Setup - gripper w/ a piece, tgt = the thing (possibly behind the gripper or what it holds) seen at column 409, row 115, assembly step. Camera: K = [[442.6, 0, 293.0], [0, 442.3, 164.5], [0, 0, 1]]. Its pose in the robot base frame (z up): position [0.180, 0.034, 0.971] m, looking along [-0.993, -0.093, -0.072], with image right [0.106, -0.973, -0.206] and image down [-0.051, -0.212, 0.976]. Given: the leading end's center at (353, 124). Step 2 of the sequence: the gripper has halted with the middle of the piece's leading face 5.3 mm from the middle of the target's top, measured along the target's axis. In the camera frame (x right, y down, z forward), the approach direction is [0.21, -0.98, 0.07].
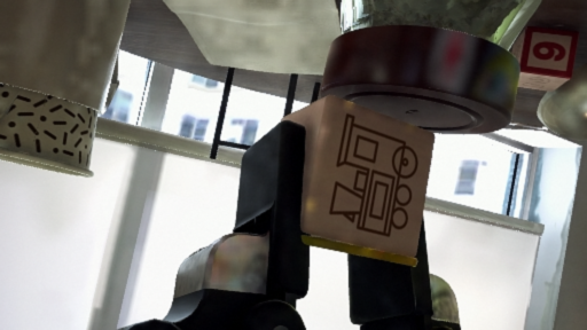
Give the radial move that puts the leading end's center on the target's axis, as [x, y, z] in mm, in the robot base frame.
[0.5, -13.1, 0.0]
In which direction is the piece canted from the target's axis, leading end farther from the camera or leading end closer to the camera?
farther
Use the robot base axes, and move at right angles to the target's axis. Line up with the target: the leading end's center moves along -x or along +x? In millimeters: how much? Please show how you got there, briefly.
Move right ≈ 12.8 mm, along [0.26, -0.96, 0.00]
Move farther from the camera ≈ 3.0 mm, along [-0.96, -0.26, 0.00]
x: 12.8 × 0.26 + 3.0 × -0.96 = 0.4 mm
Final answer: +x, 0.4 mm
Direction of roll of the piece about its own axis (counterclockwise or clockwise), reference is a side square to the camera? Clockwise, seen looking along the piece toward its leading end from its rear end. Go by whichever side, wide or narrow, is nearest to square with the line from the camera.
clockwise
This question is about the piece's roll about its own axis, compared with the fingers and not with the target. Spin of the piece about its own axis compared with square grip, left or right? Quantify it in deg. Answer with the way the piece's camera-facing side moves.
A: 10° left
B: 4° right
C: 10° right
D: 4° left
A
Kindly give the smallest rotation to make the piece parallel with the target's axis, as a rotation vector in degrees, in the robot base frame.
[1, -5, 0]
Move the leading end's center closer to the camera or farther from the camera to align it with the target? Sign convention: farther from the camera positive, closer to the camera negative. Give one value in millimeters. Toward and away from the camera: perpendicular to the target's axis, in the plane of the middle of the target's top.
3.0
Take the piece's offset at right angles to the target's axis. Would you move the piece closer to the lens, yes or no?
No
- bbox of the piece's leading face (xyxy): [279, 92, 440, 146]
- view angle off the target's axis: 77°
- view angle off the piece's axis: 74°
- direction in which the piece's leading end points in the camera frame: [0.22, -0.96, 0.16]
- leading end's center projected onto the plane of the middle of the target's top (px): (357, 103)
